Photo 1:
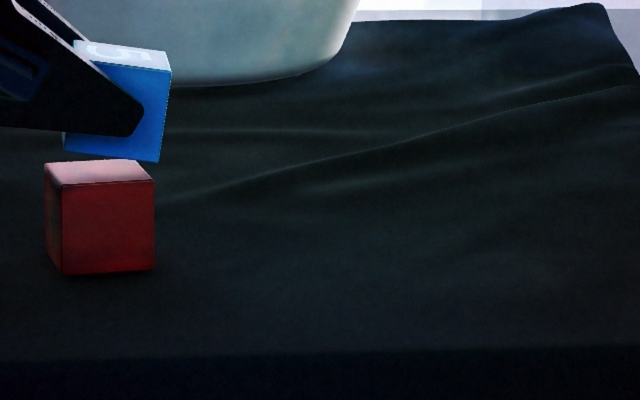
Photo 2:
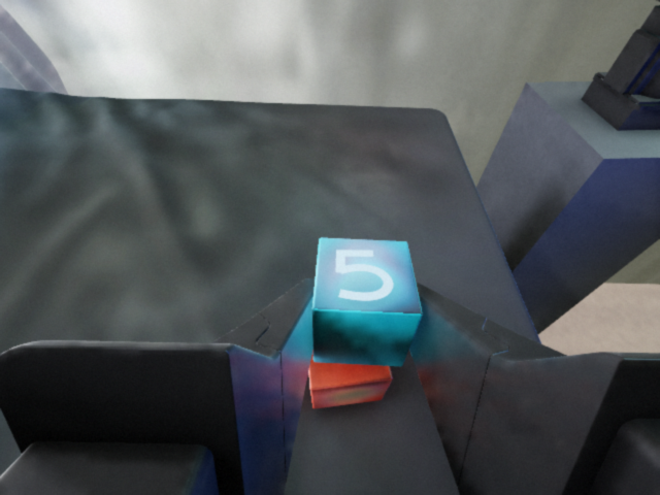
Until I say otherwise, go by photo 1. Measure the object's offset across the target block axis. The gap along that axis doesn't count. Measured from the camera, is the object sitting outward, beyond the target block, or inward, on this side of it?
Inward
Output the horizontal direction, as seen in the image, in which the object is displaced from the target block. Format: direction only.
right
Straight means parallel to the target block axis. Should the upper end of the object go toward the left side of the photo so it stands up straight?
Yes
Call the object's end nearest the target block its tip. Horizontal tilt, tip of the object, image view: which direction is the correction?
Right
